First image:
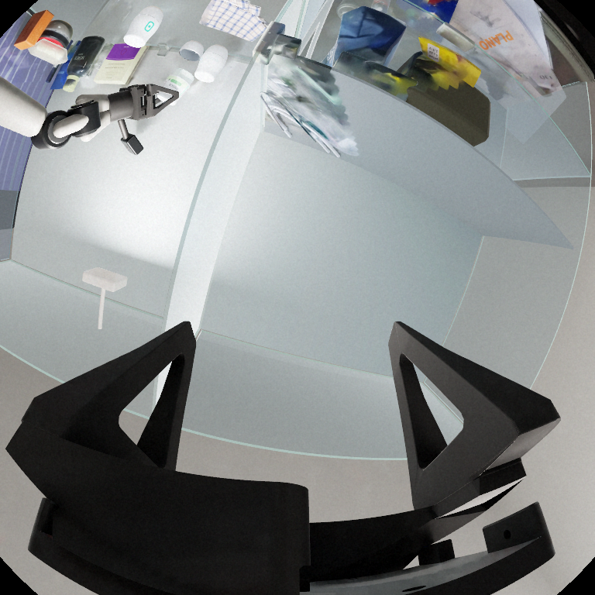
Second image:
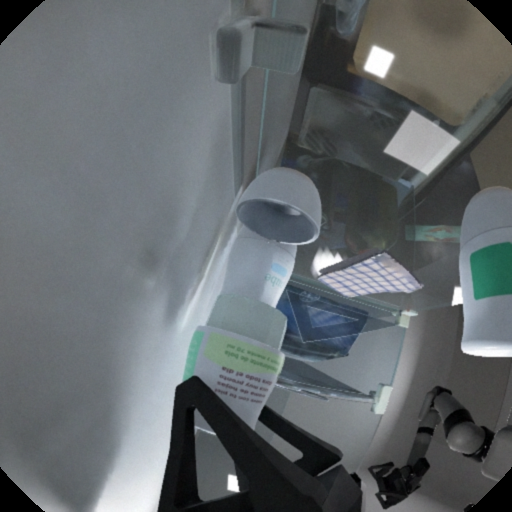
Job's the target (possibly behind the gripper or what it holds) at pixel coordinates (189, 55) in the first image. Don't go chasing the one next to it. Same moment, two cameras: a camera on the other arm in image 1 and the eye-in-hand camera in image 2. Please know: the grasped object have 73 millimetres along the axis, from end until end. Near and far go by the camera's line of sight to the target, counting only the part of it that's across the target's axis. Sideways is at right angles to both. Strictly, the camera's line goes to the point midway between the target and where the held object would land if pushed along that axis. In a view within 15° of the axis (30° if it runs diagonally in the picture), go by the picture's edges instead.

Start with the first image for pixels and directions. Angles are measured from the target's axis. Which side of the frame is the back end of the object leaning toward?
Left

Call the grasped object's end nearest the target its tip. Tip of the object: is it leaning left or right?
Right.

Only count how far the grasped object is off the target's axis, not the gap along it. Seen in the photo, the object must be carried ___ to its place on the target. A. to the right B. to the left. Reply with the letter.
B

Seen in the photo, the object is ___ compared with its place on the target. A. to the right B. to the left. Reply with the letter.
A

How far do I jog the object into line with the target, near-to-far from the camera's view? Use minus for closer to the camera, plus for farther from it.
+9.3 mm

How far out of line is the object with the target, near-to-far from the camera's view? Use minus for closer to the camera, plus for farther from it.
-9.3 mm
